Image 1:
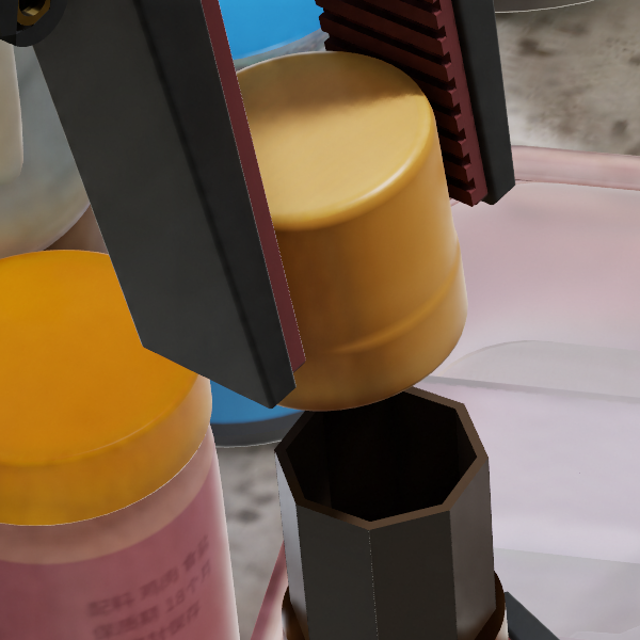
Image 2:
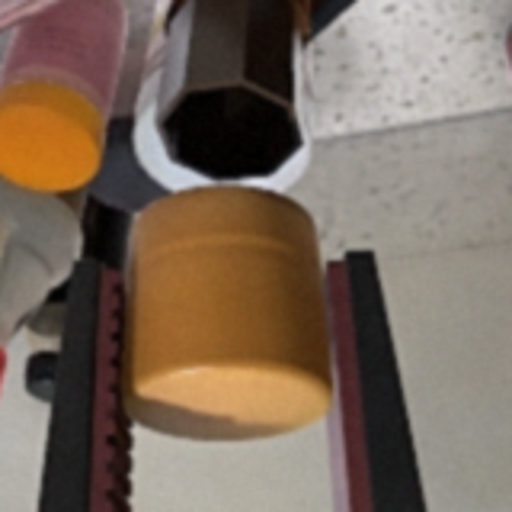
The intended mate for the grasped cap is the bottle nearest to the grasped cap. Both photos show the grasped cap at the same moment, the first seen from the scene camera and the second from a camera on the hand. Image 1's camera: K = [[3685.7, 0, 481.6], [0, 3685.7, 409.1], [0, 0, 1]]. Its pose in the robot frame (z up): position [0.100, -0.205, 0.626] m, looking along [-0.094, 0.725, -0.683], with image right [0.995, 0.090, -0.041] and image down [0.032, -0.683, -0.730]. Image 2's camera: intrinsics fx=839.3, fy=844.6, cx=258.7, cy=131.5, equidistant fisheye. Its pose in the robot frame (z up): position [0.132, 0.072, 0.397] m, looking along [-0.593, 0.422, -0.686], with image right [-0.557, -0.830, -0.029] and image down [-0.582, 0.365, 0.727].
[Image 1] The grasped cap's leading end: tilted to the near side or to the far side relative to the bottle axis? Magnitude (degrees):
0°
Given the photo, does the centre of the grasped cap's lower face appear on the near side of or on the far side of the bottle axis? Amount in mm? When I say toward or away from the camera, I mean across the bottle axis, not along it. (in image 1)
far side, 3 mm
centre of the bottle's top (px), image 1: (380, 452)
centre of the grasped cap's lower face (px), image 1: (342, 323)
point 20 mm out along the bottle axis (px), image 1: (371, 339)
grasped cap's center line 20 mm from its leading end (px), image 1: (315, 207)
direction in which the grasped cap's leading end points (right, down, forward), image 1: [0.14, 0.71, 0.68]
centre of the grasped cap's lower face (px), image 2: (223, 237)
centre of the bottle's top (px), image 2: (229, 134)
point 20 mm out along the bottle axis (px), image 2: (222, 220)
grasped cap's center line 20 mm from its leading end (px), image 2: (226, 341)
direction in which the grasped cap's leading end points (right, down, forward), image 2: [-0.05, -0.77, 0.63]
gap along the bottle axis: 20 mm
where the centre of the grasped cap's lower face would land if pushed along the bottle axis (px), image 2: (229, 152)
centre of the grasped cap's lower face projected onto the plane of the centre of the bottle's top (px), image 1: (352, 436)
